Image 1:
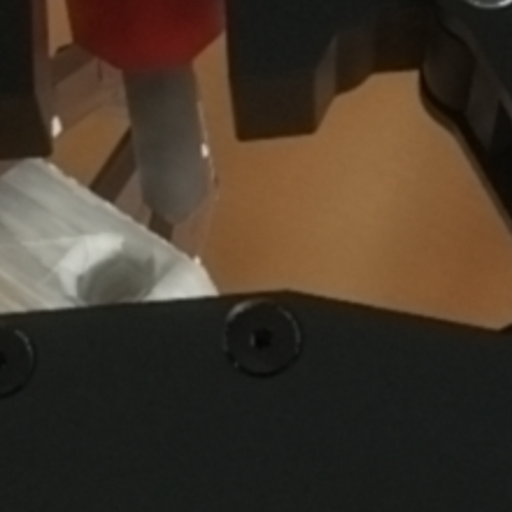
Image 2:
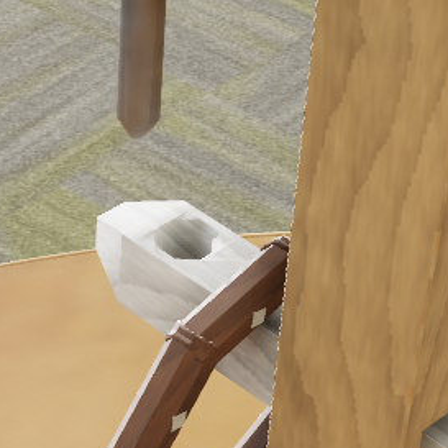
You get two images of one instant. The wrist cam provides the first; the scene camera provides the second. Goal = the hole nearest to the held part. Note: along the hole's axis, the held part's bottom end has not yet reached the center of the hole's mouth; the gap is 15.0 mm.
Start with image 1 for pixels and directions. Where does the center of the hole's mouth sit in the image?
(107, 273)
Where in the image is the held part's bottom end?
(177, 214)
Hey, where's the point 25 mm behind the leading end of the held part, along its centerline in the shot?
(152, 31)
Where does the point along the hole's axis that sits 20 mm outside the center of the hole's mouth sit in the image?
(84, 159)
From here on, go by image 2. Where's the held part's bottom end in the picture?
(137, 134)
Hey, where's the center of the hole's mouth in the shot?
(187, 239)
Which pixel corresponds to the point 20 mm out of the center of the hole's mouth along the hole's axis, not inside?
(195, 123)
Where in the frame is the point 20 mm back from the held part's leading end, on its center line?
(142, 16)
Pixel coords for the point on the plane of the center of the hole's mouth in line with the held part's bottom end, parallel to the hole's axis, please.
(133, 220)
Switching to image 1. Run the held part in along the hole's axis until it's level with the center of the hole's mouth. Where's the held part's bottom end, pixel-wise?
(190, 297)
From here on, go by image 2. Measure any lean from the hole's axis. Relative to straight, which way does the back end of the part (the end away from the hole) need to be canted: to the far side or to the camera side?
Far side
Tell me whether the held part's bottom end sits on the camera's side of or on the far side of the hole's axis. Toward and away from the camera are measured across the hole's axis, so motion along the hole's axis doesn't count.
Far side
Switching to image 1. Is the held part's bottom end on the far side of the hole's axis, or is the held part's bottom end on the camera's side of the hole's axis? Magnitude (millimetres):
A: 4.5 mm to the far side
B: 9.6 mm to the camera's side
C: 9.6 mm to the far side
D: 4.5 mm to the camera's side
D
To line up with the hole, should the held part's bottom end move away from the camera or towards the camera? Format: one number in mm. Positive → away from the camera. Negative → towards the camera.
4.5
